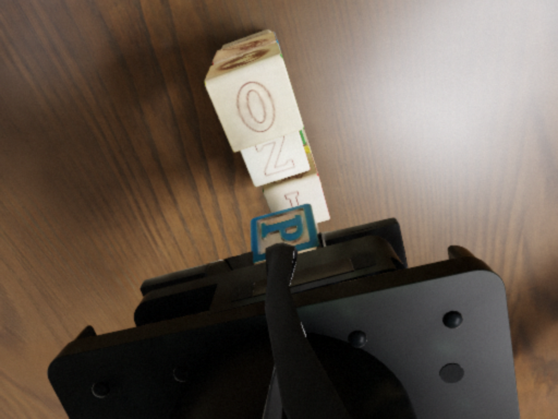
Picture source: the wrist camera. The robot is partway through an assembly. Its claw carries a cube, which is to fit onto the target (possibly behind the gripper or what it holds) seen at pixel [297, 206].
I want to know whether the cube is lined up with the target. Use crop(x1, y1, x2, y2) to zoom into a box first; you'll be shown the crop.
crop(210, 150, 370, 310)
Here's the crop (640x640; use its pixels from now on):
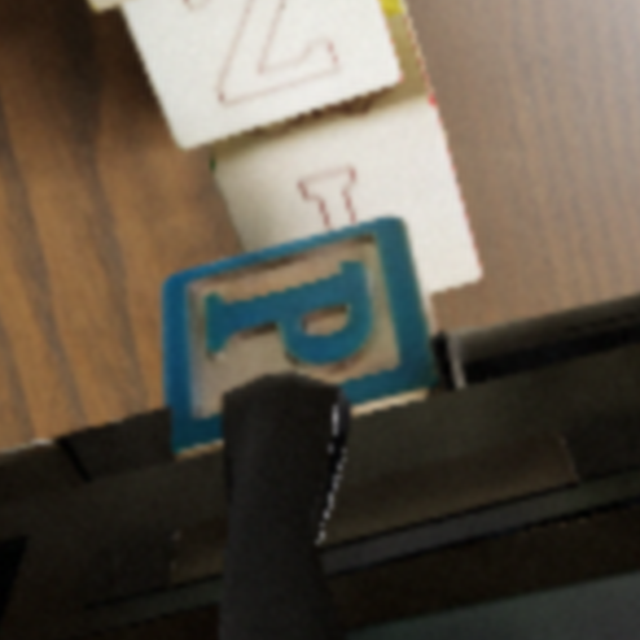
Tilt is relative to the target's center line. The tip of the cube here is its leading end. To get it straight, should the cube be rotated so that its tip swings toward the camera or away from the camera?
Away from the camera
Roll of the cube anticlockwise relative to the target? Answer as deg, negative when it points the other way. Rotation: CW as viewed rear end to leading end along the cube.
0
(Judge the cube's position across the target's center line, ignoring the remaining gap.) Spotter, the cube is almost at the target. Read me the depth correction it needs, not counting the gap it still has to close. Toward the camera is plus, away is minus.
+1.9 mm
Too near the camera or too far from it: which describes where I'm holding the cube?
Too far from it.
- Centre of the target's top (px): [350, 226]
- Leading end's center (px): [313, 330]
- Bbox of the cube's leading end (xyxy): [160, 208, 455, 439]
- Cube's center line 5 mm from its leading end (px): [317, 358]
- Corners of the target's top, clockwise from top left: [207, 166], [435, 100], [485, 282], [272, 341]
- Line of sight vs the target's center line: 31°
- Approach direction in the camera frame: [-0.06, -0.52, 0.85]
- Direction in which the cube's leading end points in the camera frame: [-0.07, -0.63, 0.77]
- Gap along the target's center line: 19.7 mm
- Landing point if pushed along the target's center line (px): [302, 246]
